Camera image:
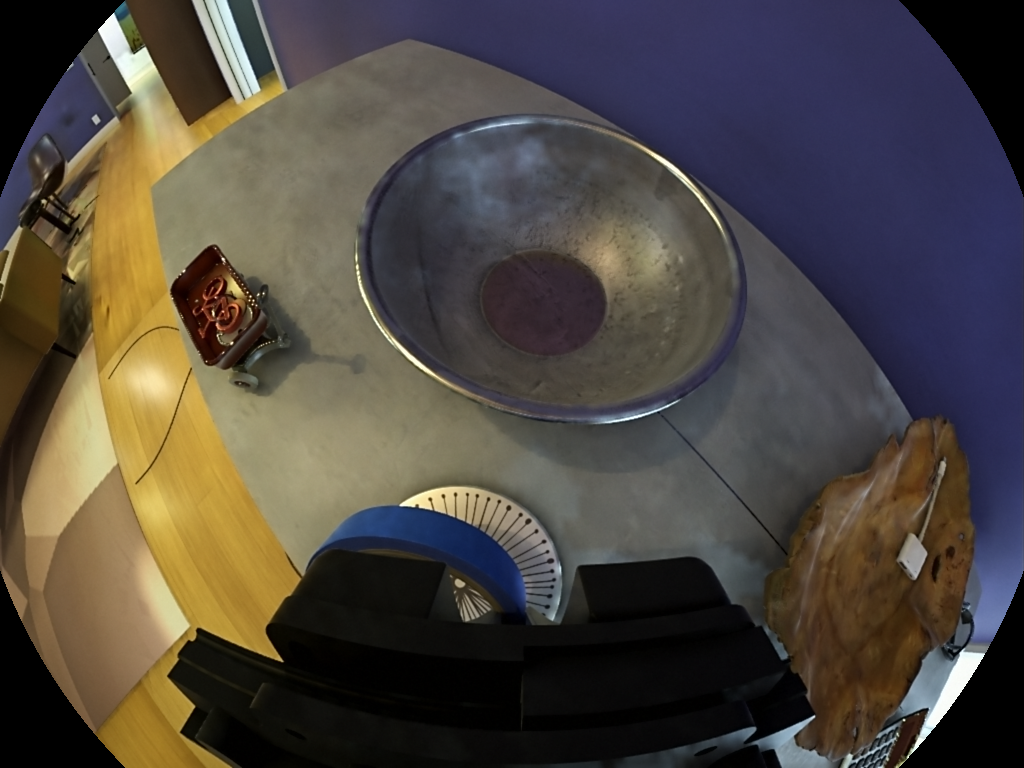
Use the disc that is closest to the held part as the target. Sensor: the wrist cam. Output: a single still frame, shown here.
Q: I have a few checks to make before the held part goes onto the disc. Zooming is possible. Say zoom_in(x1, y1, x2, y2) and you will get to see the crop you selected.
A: zoom_in(140, 278, 630, 768)
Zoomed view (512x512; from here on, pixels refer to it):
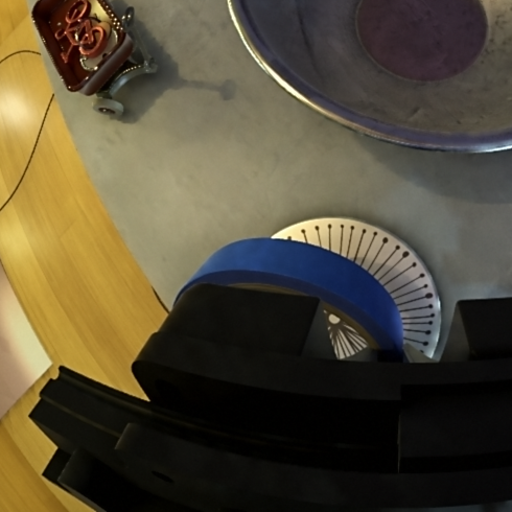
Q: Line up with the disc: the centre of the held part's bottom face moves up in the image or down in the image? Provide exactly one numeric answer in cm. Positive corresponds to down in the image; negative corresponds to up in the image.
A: -0.24
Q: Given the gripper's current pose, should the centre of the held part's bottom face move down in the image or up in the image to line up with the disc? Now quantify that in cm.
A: up, 0.24 cm
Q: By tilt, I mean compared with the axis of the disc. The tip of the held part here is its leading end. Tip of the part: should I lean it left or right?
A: Left.
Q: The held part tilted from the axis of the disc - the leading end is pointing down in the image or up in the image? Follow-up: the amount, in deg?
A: up, 28°
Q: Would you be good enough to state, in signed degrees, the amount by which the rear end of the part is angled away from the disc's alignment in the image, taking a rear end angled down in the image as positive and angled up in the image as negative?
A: +28°
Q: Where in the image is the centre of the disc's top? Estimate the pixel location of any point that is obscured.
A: (334, 318)
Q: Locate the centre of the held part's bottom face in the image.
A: (292, 332)
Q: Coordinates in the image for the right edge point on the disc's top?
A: (441, 317)
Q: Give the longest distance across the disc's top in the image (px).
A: 209 px
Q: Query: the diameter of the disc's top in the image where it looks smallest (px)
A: 194 px
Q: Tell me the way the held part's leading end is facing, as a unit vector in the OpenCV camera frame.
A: [0.02, -0.15, 0.99]
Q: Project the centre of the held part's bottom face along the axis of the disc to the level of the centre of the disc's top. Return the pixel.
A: (302, 321)
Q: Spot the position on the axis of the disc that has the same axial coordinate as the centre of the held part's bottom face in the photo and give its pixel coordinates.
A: (329, 329)
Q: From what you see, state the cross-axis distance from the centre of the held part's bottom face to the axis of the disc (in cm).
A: 1.62 cm
